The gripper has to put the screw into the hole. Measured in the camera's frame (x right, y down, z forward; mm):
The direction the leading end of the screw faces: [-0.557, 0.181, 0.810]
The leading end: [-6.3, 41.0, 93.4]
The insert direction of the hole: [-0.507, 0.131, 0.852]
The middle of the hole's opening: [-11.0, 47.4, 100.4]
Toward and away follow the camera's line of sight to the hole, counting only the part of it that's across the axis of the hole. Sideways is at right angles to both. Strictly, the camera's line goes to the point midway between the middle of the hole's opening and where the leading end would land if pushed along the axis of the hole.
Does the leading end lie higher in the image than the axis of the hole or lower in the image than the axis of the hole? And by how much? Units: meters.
0.004 m higher

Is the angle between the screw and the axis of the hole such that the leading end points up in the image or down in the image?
Down

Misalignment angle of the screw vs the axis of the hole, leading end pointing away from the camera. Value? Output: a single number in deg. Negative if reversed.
-1
